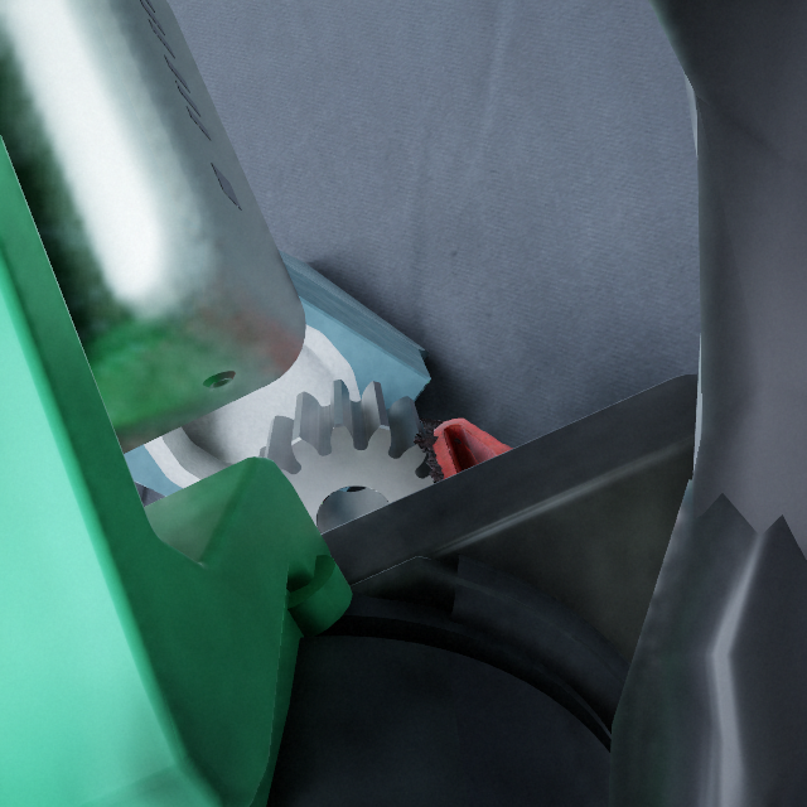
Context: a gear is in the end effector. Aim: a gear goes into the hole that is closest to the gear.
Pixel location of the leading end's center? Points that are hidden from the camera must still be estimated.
(351, 463)
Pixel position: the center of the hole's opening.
(251, 415)
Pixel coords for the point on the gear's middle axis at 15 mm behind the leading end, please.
(353, 494)
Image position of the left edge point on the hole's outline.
(156, 412)
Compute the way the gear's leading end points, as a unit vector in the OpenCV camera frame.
[-0.10, -0.38, 0.92]
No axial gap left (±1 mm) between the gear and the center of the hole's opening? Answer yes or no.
no
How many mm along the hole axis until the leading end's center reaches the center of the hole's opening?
19 mm
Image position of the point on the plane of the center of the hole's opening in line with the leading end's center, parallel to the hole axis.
(347, 428)
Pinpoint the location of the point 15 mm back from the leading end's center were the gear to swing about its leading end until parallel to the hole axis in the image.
(355, 495)
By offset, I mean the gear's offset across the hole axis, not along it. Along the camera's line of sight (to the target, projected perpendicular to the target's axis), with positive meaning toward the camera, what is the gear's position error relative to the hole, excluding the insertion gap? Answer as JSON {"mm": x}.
{"mm": -3}
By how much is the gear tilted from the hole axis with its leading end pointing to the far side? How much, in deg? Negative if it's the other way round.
1
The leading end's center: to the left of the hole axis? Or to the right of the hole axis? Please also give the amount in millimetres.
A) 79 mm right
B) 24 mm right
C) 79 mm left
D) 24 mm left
B
